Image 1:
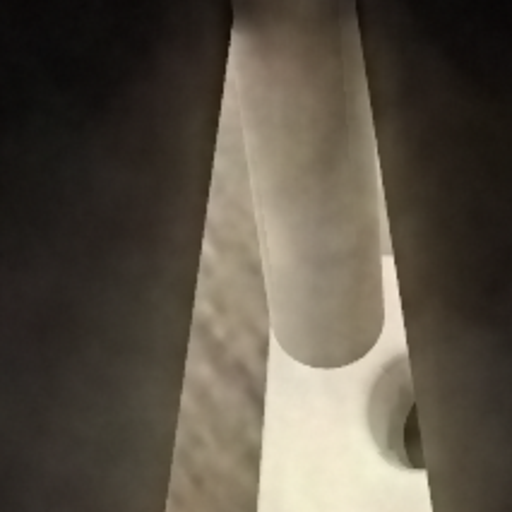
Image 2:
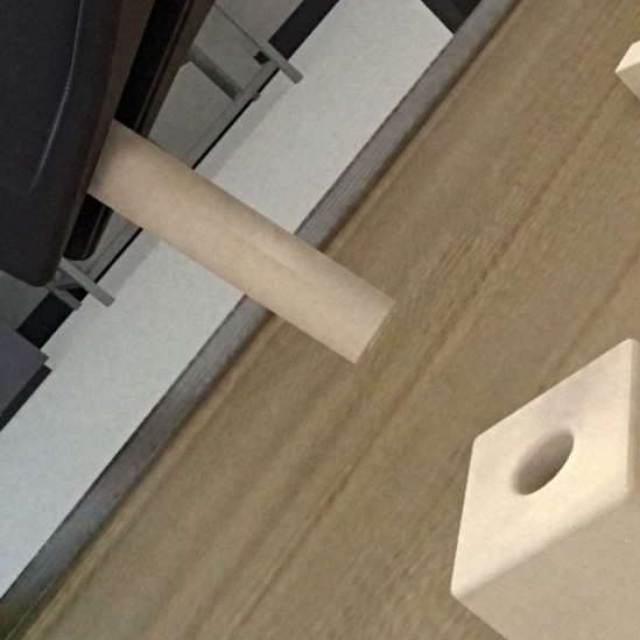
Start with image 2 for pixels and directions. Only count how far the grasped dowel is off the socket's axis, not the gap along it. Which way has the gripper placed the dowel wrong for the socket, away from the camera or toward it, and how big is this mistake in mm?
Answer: Away from the camera, 0.8 mm.
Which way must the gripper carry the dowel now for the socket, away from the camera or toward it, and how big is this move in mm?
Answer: Toward the camera, 0.8 mm.
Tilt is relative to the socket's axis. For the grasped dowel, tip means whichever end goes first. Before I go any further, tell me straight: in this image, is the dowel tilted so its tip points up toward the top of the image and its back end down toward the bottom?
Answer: Yes
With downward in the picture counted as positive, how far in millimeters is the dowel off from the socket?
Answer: +1.8 mm
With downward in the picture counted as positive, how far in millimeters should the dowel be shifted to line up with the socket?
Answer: -1.8 mm
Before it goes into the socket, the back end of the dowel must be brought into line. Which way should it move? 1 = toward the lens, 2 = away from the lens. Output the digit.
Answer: 1
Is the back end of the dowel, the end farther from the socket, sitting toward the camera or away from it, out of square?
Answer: Away from it
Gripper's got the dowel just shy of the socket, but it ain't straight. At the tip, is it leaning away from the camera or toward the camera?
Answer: Toward
